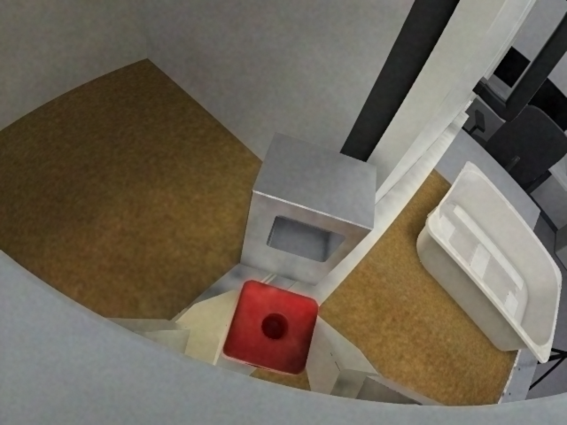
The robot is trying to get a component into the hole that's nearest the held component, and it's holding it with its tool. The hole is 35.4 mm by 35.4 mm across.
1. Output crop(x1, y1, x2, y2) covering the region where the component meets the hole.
crop(140, 160, 400, 420)
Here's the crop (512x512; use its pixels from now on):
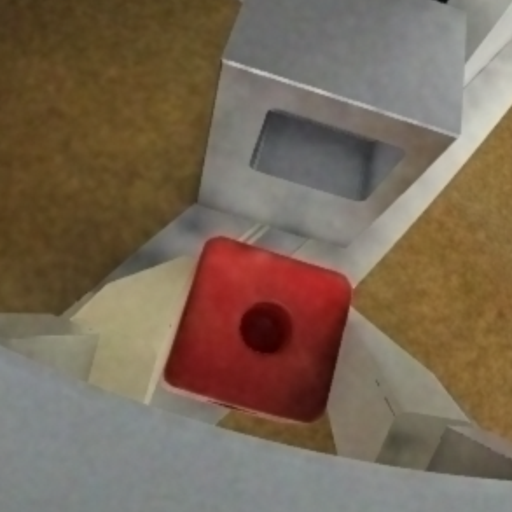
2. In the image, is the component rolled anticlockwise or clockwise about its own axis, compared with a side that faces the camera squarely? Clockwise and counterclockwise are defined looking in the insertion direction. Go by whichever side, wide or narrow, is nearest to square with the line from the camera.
clockwise
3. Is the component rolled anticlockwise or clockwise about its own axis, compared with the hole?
clockwise
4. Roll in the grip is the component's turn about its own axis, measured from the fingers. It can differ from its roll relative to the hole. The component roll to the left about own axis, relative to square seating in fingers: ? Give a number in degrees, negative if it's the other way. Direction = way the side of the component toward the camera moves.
-3
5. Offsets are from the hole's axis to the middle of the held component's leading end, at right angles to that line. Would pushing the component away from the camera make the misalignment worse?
Yes
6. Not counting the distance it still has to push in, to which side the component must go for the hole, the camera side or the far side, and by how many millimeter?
To the camera side, 3.7 mm.
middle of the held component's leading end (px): [269, 271]
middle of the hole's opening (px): [321, 160]
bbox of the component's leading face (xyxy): [196, 228, 357, 303]
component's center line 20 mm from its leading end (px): [248, 348]
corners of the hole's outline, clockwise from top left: [269, 106], [409, 150], [362, 203], [247, 168]
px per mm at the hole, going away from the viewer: 1.8
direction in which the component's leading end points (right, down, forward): [0.24, -0.80, 0.55]
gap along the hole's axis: 31.5 mm
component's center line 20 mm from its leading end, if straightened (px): [248, 348]
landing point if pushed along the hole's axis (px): [297, 161]
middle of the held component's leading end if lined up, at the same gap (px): [294, 273]
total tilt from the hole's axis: 1°
